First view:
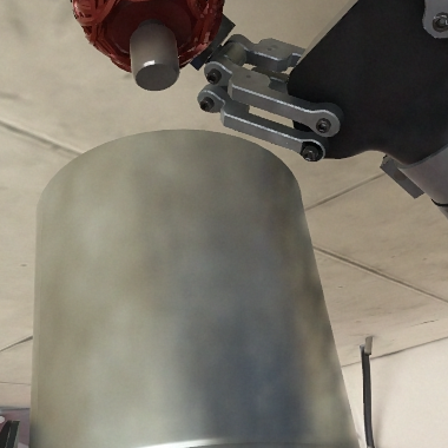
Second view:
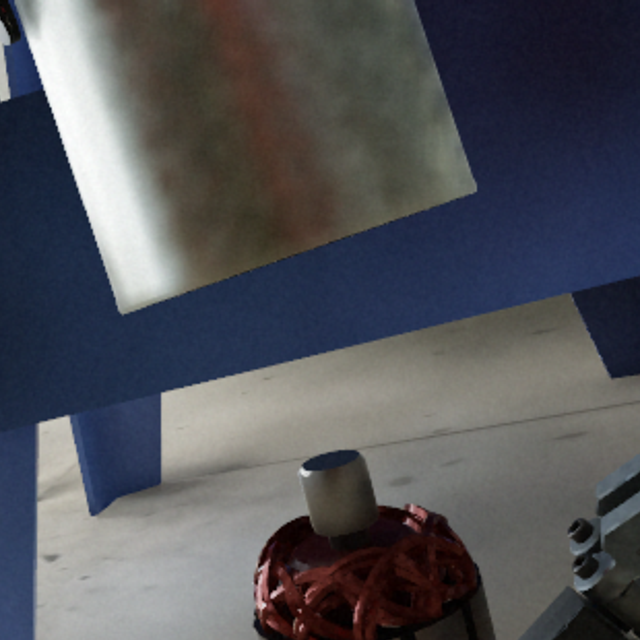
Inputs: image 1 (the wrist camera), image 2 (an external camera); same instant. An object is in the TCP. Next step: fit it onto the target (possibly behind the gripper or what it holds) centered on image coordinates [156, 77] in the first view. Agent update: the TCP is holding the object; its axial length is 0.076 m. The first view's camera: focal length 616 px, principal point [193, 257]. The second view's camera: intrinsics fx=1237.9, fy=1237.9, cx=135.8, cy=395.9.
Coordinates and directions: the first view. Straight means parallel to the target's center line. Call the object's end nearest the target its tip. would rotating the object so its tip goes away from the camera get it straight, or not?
no
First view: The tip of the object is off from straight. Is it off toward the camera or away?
away
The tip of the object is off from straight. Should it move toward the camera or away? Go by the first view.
toward
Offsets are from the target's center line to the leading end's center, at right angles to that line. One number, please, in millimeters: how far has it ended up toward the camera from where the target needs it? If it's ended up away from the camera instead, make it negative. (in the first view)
-5.1 mm
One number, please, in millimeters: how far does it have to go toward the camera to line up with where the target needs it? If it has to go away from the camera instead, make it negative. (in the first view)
+5.1 mm
